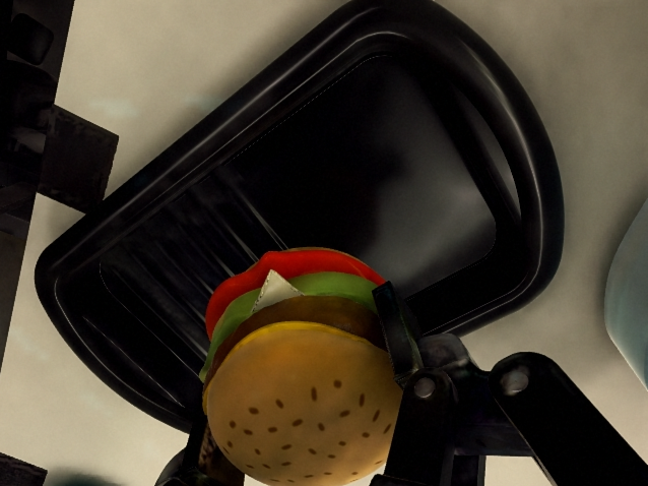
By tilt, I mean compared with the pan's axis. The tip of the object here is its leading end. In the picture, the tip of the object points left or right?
left

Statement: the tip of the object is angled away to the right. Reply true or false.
false

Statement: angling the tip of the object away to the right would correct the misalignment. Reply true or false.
true

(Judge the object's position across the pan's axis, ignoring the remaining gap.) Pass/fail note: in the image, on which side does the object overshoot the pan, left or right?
Right

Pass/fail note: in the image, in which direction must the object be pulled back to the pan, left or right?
Left

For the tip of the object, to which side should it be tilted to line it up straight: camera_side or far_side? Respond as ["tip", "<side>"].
["tip", "far_side"]

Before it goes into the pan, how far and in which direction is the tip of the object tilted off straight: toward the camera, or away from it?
6.5° toward the camera

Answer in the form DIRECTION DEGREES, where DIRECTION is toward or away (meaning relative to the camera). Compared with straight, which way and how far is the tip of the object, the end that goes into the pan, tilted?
toward 6.5
